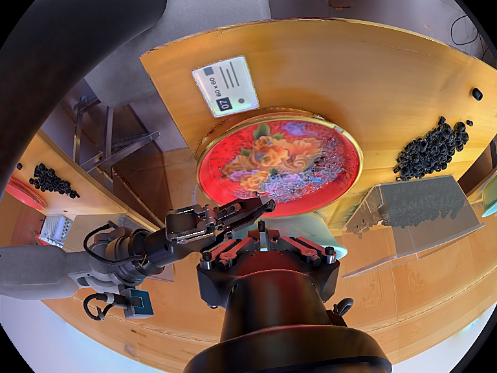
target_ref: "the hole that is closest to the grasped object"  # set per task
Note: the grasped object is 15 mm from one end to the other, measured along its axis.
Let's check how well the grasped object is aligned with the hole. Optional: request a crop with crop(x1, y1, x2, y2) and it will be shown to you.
crop(200, 180, 300, 280)
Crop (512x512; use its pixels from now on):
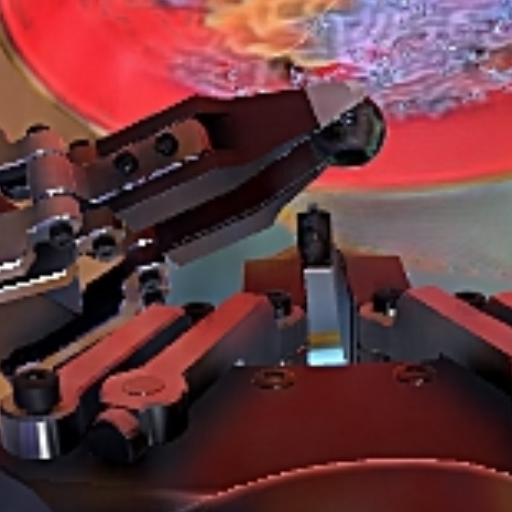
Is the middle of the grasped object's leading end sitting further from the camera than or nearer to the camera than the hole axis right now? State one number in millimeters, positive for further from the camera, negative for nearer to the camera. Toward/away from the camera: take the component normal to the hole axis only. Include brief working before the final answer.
Leading end at [313, 204], hole at [349, 157]
Gap along the axis ≈ 7.1 mm
Pushed straight in, it lands at [312, 176]
Its miss has a component of 17.4 px further from the camera
Scale that way ≈ 1.77 px/mm
Offset = 17.4 / 1.77 = 9.8 mm
So: 9.8
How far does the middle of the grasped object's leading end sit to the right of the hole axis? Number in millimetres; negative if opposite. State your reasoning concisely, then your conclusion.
Leading end at [313, 204], hole at [349, 157]
Gap along the axis ≈ 7.1 mm
Pushed straight in, it lands at [312, 176]
Its miss has a component of 37.8 px to the left
Scale that way ≈ 4.32 px/mm
Offset = 37.8 / 4.32 = 8.7 mm
So: -8.7
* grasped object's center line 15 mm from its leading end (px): [315, 268]
